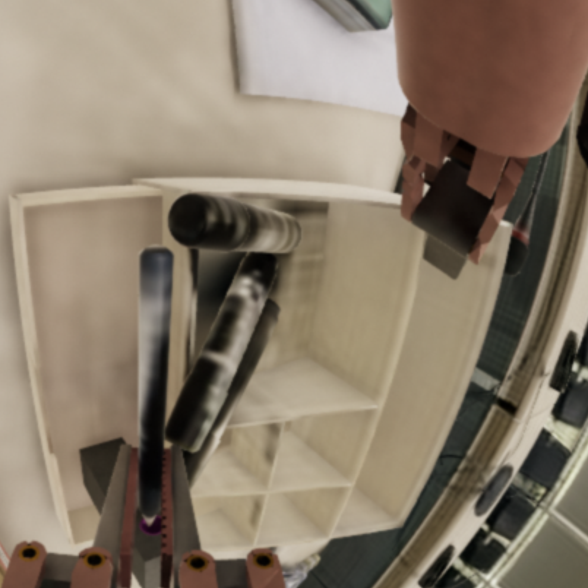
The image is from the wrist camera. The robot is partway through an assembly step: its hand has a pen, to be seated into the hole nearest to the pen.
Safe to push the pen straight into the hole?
Not yet. Swing the pen's tail end 9° away from the camera, pivoting on its leading end. Move the pen 1.9 mm right and 0.6 mm away from the camera. Then slide it straight in.
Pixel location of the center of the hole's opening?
[152, 524]
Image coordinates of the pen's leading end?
[149, 525]
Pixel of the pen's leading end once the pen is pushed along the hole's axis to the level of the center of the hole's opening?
[149, 525]
